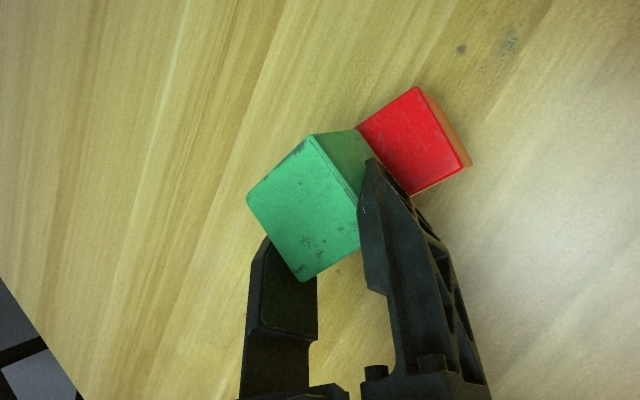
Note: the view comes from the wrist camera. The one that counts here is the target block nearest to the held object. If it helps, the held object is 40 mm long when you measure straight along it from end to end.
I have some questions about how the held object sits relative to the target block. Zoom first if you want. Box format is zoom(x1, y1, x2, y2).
zoom(230, 40, 500, 310)
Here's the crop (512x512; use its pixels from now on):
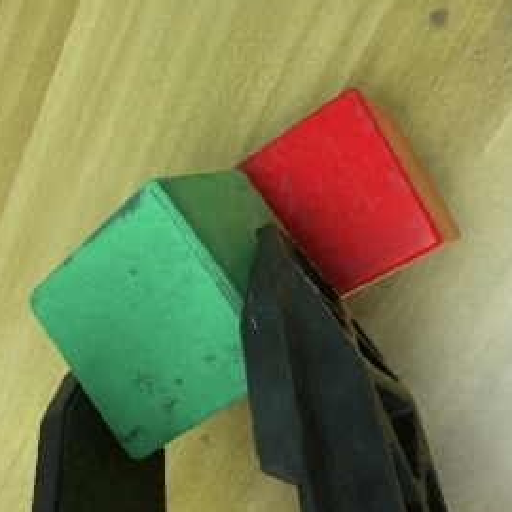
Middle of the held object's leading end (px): [227, 286]
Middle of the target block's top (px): [317, 210]
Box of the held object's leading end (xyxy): [126, 164, 346, 394]
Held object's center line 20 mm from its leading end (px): [189, 305]
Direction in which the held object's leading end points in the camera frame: [0.48, -0.23, 0.85]
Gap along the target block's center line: 8.1 mm
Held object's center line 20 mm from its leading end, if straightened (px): [187, 295]
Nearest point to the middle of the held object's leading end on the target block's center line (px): [306, 210]
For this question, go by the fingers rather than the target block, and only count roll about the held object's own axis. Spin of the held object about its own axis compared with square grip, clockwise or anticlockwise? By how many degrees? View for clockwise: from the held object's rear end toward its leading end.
7° anticlockwise
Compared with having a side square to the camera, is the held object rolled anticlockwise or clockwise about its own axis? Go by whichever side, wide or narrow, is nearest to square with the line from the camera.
Anticlockwise
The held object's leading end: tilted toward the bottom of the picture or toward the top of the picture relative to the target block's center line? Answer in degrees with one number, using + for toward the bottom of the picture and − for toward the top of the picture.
-6
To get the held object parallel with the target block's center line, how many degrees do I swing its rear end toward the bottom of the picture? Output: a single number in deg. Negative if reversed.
-6
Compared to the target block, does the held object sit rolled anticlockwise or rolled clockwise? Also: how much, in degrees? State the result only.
6° anticlockwise
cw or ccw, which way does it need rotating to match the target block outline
cw
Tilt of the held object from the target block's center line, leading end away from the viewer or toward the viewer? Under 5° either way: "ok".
ok
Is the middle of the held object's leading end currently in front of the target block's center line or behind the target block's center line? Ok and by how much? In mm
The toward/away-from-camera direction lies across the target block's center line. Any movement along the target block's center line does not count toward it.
21.4 mm behind
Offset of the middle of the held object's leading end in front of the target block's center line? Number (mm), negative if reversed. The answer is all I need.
-21.4
